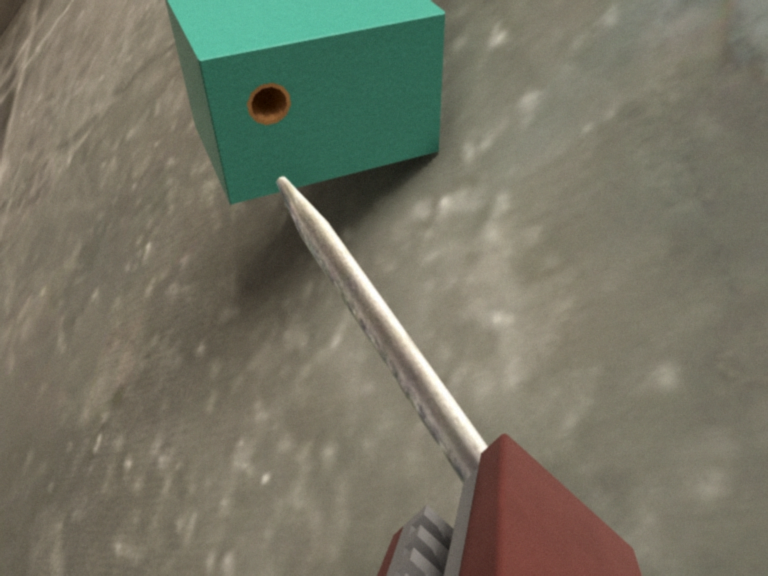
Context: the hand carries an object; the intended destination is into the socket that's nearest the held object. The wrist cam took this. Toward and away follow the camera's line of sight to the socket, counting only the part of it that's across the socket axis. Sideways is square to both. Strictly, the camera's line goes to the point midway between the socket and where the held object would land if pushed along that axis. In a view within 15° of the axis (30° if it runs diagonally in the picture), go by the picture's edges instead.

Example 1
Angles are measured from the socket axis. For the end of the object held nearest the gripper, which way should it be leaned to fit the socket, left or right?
left

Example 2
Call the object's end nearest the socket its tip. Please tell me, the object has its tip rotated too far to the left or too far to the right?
Too far to the left.

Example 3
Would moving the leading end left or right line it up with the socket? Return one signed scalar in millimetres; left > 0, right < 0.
-5.6

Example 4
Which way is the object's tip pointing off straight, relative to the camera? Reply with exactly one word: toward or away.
toward
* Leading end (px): (281, 181)
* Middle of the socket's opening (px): (269, 104)
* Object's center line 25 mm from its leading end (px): (344, 273)
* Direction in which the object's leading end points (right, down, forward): [-0.49, -0.67, 0.56]

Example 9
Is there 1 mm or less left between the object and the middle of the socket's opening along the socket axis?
No
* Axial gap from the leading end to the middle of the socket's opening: 27.0 mm
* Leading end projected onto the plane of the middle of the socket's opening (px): (242, 112)
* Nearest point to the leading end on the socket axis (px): (311, 170)
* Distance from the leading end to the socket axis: 5.7 mm
